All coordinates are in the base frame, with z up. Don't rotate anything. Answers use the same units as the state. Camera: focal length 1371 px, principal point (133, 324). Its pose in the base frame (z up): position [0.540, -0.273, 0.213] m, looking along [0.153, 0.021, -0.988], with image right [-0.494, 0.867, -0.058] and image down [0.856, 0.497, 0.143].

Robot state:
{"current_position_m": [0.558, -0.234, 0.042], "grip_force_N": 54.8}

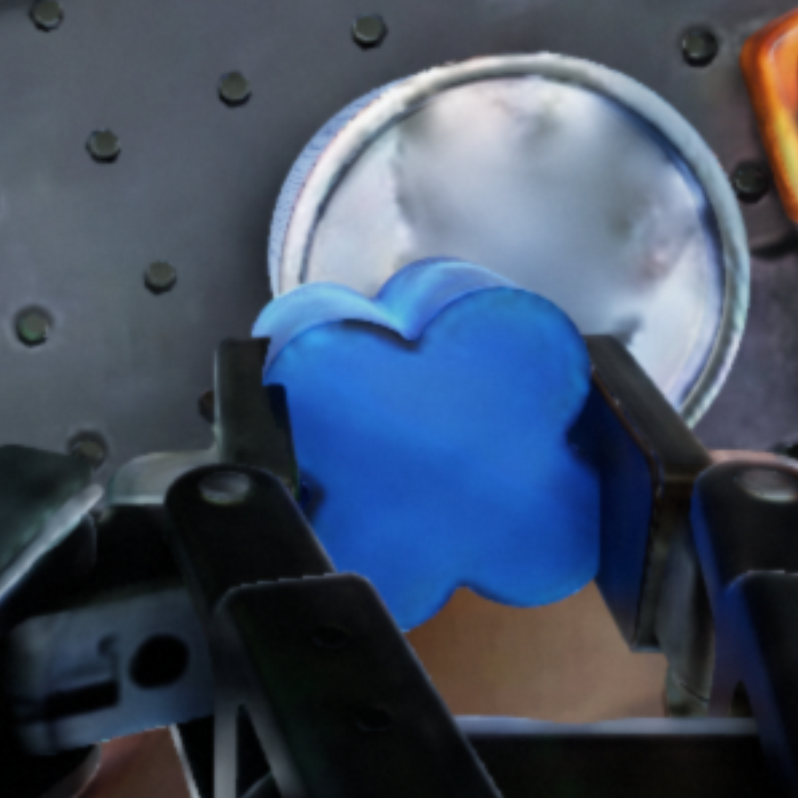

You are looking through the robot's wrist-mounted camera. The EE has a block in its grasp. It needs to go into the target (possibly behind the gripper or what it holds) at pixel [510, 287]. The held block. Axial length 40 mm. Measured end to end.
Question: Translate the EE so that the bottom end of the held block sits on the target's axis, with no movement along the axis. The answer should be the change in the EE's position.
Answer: [-0.021, 0.007, 0.000]
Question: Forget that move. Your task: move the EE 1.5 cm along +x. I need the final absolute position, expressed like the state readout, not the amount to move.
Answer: [0.573, -0.234, 0.042]
